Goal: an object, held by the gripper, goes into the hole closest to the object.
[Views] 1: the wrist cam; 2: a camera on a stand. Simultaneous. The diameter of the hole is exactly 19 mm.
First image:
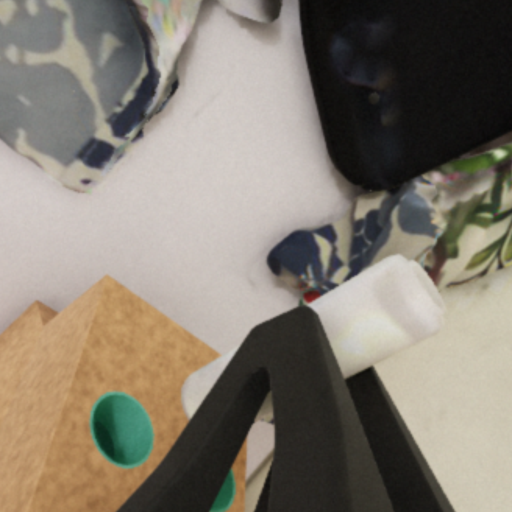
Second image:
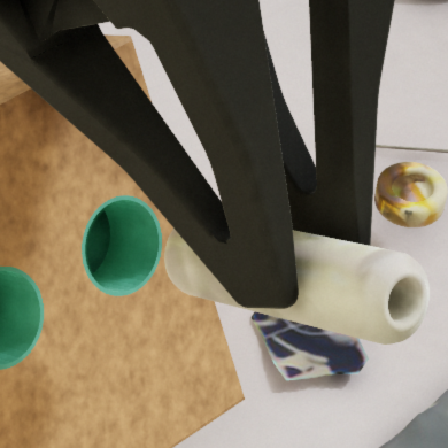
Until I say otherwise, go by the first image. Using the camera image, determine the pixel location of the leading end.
[200, 409]

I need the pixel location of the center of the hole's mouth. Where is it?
[123, 428]

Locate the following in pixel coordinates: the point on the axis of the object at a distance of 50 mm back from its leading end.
[388, 307]

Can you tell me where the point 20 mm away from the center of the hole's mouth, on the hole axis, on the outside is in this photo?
[173, 401]

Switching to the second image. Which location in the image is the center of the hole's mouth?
[122, 245]

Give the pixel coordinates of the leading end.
[189, 251]

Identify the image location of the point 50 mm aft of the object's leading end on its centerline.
[371, 293]

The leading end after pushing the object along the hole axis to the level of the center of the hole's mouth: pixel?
[106, 237]

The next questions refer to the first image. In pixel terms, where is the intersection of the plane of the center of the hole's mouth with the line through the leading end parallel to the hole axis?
[129, 445]

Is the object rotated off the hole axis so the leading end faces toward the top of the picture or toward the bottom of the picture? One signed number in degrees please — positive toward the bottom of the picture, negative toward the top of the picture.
1

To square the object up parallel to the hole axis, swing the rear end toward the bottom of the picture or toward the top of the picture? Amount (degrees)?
down, 1 deg

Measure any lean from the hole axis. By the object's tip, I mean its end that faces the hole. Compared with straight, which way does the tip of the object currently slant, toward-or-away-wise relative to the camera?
Toward the camera
